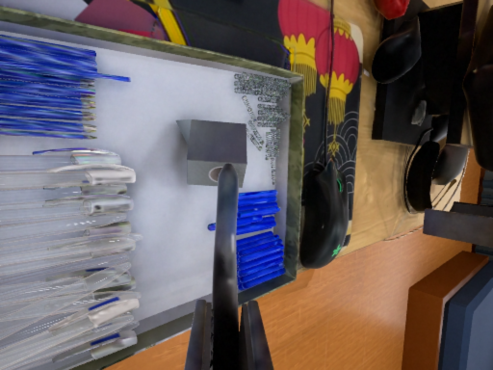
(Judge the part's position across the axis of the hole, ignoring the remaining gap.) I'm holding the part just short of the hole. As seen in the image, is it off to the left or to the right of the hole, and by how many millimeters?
To the right, 4.7 mm
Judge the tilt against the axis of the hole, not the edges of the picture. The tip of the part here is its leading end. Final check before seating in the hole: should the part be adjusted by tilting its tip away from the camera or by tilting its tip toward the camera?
It should be adjusted by tilting its tip 6° toward the camera.
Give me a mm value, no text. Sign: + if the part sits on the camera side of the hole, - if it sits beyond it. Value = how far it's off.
21.2
